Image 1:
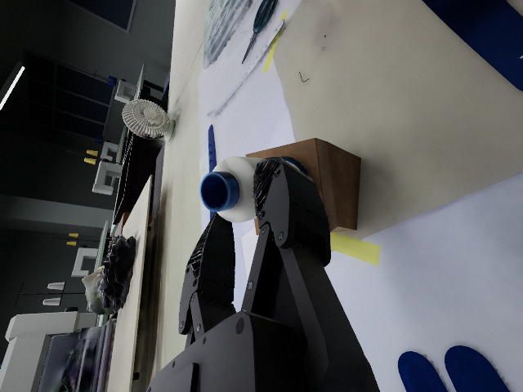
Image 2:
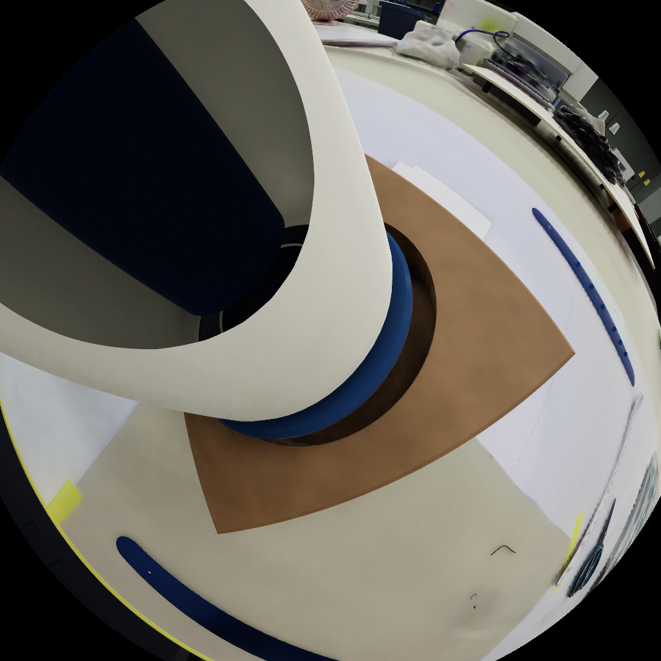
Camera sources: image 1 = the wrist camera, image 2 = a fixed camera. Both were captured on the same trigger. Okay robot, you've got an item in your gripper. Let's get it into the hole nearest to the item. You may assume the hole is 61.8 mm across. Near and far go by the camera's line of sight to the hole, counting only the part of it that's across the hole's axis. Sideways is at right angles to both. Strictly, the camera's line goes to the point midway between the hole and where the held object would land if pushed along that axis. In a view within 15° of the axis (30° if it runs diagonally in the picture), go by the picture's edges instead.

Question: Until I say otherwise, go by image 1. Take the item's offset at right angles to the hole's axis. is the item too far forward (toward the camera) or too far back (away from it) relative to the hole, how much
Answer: too far forward, 2.8 mm
